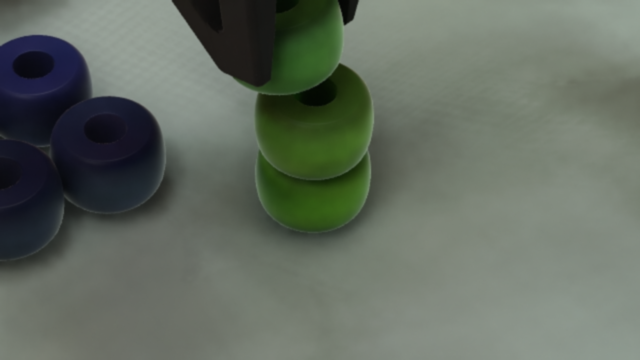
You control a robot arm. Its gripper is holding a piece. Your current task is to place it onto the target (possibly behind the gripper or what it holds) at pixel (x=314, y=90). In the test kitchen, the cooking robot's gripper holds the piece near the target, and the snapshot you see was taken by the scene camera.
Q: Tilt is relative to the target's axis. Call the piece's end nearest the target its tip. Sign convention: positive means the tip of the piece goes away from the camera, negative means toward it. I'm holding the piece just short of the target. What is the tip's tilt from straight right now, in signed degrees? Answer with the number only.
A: -4
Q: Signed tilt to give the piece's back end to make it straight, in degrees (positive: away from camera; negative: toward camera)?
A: -4°
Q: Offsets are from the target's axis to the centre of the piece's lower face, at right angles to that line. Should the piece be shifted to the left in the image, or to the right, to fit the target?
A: It should be shifted to the right.
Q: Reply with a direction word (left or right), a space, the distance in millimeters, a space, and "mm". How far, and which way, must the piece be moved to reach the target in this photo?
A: right 7.1 mm
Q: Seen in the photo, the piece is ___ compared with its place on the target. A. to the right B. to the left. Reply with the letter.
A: B
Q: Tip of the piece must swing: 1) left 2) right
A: 1
